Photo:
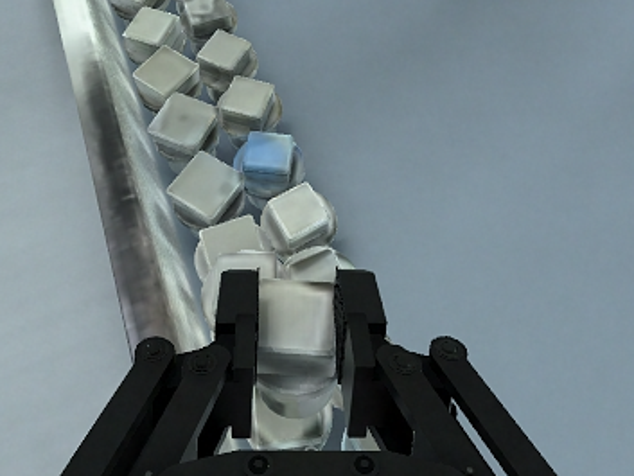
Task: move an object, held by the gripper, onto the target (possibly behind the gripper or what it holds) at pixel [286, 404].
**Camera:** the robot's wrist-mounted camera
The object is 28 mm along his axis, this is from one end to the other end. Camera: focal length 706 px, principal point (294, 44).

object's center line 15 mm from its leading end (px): (295, 347)
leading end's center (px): (296, 382)
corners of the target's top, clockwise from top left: (251, 374), (313, 366), (323, 435), (257, 445)
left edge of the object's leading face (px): (257, 382)
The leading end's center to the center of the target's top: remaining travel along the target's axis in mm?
Hard to tell when looking along the axis: about 24 to 48 mm. A side view would help.
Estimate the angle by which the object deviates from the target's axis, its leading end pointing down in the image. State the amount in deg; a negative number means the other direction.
14.9
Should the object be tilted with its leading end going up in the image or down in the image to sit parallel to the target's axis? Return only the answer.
up
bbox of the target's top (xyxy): [251, 366, 323, 445]
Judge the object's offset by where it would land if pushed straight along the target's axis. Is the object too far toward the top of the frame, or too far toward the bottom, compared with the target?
Too far toward the bottom
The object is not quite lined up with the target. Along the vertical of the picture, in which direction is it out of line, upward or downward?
Downward
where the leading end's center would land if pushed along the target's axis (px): (296, 411)
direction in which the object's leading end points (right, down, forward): [0.01, 0.83, 0.56]
